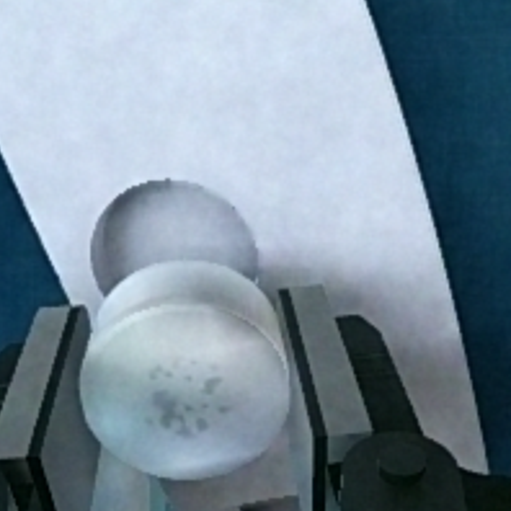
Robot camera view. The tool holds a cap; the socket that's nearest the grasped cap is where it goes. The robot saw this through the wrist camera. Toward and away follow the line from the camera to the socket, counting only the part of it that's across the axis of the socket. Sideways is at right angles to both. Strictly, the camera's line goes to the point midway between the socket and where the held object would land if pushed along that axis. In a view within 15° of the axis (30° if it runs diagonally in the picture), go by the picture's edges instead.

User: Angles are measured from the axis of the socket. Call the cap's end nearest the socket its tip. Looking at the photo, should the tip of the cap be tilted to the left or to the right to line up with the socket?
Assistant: To the right.
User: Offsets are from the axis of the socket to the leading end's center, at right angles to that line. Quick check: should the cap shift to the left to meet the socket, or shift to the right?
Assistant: It should shift to the left.
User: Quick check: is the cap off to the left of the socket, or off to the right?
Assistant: It's off to the right.
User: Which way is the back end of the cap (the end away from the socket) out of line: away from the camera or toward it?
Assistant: Toward it
